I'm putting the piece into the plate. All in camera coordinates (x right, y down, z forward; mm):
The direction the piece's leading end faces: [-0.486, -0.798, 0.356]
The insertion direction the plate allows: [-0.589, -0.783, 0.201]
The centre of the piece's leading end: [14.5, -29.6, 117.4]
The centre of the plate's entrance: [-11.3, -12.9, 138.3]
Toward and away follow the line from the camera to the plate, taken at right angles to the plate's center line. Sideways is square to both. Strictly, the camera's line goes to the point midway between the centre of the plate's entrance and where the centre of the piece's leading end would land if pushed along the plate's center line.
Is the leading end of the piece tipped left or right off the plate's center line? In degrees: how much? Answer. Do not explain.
4.2 deg right
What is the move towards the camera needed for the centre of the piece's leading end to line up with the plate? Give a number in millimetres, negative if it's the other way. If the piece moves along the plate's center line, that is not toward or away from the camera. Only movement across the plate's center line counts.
-16.5
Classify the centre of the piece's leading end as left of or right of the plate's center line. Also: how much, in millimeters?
32.8 mm right
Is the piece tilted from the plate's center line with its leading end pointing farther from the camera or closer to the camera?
Farther
